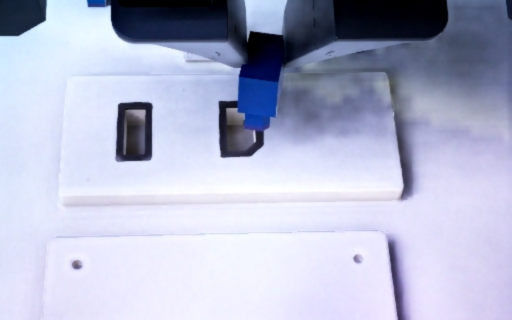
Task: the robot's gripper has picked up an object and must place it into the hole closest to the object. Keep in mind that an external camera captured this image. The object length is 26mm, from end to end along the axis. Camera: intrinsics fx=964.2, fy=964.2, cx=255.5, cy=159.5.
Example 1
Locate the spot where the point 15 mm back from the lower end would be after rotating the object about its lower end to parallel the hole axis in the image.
[262, 85]
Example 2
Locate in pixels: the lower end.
[260, 112]
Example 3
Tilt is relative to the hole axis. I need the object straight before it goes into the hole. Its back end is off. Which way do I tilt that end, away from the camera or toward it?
Toward the camera.
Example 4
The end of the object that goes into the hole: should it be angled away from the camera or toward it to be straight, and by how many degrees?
Away from the camera, 8°
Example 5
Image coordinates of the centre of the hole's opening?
[241, 128]
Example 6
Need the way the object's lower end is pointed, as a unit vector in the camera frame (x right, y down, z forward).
[-0.04, 0.64, 0.77]
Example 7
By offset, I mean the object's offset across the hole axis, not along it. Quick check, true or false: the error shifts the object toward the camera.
True
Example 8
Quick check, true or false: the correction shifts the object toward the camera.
False
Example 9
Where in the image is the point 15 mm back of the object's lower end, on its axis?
[262, 80]
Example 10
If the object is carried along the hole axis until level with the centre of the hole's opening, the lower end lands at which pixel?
[258, 141]
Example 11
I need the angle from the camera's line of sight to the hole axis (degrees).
34
